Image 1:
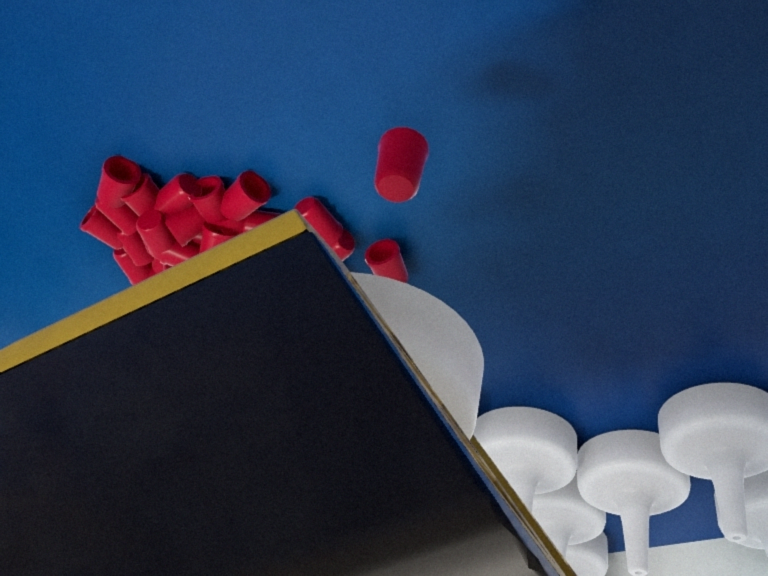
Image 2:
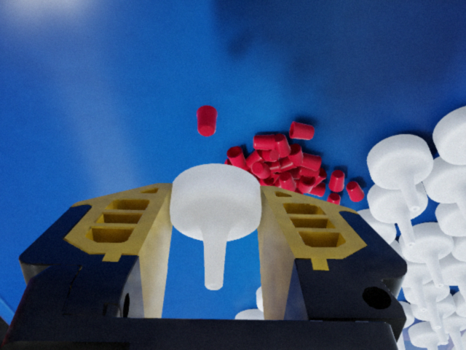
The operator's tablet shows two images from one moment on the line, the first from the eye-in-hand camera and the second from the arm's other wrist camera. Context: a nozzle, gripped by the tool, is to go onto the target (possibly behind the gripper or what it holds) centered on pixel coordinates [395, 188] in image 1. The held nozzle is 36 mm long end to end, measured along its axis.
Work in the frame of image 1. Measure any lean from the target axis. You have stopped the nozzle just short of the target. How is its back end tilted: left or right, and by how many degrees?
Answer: Left, 3°
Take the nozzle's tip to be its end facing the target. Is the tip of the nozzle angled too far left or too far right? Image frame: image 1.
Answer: Too far right
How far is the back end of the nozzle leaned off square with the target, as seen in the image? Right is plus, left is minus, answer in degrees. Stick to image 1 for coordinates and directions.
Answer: -3°
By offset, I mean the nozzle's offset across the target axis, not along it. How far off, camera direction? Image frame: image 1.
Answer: 4 mm too far from the camera.
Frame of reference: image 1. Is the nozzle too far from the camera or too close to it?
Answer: Too far from the camera, by 4 mm.
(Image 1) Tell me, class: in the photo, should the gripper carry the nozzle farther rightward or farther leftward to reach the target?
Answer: It should carry it farther leftward.
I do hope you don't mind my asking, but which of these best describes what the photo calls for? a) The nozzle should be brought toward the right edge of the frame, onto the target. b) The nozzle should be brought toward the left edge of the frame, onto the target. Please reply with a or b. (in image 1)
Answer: b
